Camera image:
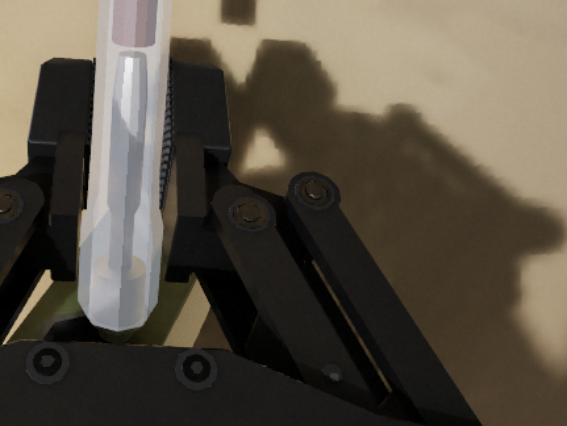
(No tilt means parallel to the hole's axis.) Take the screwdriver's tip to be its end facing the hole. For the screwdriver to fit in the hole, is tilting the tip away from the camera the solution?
Yes
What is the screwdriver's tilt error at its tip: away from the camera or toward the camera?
The tip is off by 8° toward the camera.
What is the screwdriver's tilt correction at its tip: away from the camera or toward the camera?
The tip needs 8° away from the camera.
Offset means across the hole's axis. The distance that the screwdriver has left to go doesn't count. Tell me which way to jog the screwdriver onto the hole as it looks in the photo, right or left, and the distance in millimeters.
Left, 5.5 millimeters
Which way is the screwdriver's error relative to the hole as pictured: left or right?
Right
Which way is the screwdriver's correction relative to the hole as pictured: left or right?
Left
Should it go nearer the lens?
Yes
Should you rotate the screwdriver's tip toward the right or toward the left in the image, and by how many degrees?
Toward the left, 3°
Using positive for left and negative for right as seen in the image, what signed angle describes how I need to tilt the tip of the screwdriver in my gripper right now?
3°
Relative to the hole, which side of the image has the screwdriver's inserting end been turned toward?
Right
